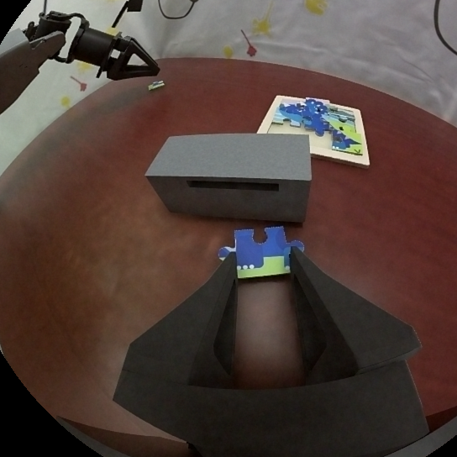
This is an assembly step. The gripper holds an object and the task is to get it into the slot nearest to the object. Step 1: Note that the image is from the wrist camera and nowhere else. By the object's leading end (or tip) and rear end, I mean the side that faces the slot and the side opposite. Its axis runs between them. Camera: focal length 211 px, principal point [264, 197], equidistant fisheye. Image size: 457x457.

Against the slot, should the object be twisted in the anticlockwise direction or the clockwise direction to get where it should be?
anticlockwise
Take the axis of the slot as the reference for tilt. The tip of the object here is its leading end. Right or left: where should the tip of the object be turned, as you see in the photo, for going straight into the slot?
right
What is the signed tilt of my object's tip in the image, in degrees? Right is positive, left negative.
-13.8°
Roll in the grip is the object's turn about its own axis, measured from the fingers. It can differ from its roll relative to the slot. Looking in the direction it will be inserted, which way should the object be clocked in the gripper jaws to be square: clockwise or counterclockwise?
Counterclockwise
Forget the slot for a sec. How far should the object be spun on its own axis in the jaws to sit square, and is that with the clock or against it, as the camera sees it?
2.4 degrees against the clock
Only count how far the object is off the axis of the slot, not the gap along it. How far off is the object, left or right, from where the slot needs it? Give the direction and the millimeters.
21.2 mm right
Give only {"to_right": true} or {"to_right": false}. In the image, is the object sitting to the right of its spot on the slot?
{"to_right": true}
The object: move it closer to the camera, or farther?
Closer
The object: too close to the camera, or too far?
Too far
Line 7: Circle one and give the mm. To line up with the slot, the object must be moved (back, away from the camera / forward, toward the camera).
Forward, toward the camera, 21.7 mm
